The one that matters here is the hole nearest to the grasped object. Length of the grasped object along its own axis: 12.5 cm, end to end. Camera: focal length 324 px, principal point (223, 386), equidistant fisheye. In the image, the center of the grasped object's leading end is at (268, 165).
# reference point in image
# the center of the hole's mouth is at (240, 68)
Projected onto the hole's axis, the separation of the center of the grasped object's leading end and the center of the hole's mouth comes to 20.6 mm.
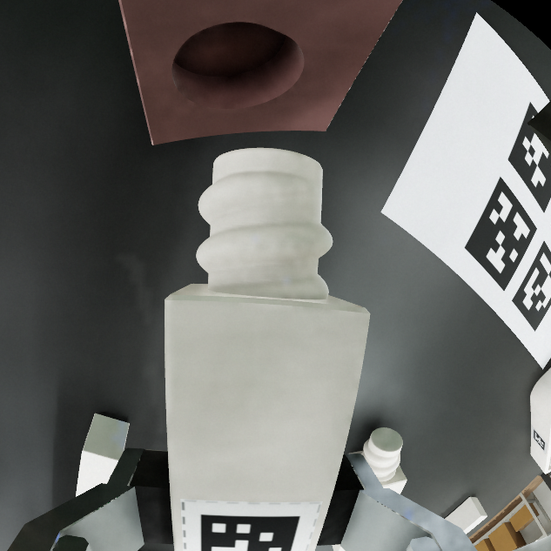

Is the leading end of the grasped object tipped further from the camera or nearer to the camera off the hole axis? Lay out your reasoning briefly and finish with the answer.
If it were straight, the grasped object would be seen about 59° from end-on
It's seen about 72° from end-on
Its rear end leans 72 - 59 = 13° further from the camera, so its leading end points nearer to the camera
So: nearer

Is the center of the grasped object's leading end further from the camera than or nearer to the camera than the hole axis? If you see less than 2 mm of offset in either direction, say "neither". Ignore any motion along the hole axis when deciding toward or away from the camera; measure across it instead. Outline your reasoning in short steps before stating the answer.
Leading end at (268, 165), hole at (240, 68)
Gap along the axis ≈ 20.6 mm
Pushed straight in, it lands at (244, 94)
Its miss has a component of 26.2 px further from the camera
Scale that way ≈ 3.18 px/mm
Offset = 26.2 / 3.18 = 8.2 mm
So: further

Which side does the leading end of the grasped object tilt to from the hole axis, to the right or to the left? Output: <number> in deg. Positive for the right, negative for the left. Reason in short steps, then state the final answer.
Leading end at (268, 165)
50 mm back along its center line: (252, 410)
If it were straight, that would be at (325, 428)
The difference has a component of 74.8 px to the left
At about 5.09 px/mm, that's 74.8 / 5.09 = 14.7 mm
Its rear end leans asin(14.7 / 50) = 17° that way, so its leading end points to the right
So: 17
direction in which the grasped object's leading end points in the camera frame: [0.04, -0.93, -0.36]
